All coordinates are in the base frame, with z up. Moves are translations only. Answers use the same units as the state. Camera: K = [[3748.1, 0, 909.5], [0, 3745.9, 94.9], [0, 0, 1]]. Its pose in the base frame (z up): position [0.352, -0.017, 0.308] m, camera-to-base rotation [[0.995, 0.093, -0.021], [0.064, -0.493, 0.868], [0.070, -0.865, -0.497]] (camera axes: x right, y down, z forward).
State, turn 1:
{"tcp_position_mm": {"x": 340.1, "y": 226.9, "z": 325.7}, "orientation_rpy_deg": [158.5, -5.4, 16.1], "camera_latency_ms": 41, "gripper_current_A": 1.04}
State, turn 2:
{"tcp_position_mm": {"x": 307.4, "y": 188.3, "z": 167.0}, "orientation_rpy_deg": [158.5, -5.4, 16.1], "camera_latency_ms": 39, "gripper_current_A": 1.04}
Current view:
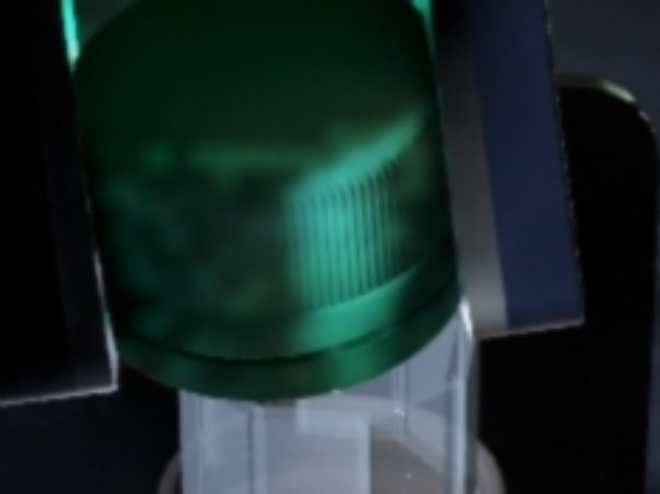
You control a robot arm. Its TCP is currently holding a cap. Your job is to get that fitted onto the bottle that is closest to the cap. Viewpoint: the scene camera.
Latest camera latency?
39 ms

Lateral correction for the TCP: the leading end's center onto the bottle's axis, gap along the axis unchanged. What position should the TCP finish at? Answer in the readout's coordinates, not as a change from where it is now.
{"x": 310.1, "y": 189.8, "z": 167.0}

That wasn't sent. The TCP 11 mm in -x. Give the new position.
{"x": 296.4, "y": 188.3, "z": 167.0}
